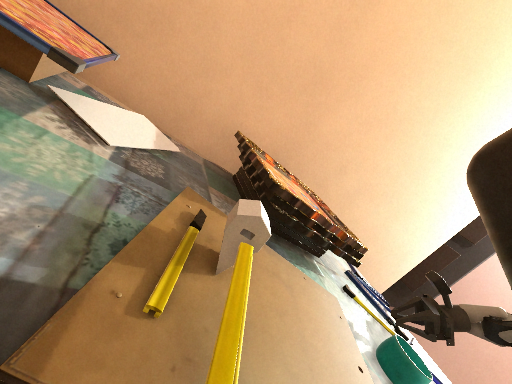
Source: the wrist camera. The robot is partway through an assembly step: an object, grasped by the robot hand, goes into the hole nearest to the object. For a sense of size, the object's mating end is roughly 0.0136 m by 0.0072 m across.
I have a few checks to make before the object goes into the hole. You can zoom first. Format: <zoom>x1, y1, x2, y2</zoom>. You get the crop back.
<zoom>210, 210, 310, 310</zoom>
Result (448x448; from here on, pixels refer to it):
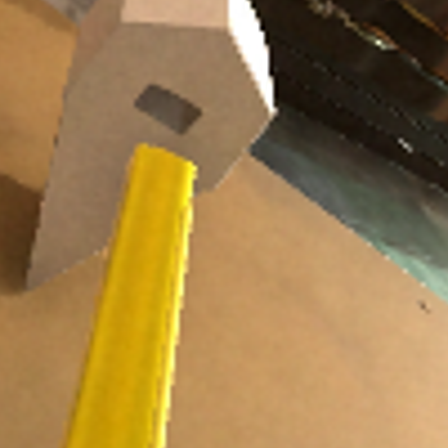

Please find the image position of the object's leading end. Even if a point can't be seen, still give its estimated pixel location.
(162, 163)

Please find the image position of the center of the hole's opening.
(168, 108)

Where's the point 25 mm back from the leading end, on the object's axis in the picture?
(146, 246)

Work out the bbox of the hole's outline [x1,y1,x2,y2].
[133, 83, 202, 134]

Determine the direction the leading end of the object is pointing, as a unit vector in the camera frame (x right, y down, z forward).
[0.08, -0.40, 0.91]

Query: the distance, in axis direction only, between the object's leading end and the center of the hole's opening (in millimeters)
22.3

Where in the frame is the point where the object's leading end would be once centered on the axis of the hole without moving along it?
(165, 160)

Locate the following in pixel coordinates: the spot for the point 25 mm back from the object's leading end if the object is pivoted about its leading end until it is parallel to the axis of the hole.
(158, 236)

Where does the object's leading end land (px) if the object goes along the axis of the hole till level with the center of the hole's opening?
(165, 110)

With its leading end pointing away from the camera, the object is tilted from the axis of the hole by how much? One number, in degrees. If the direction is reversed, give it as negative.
-5.6

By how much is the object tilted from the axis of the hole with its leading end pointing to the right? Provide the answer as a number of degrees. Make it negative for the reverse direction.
4.6

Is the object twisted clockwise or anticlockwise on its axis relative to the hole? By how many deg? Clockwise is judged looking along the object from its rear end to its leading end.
12.8° anticlockwise

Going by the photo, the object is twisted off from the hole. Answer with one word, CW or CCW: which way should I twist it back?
CW
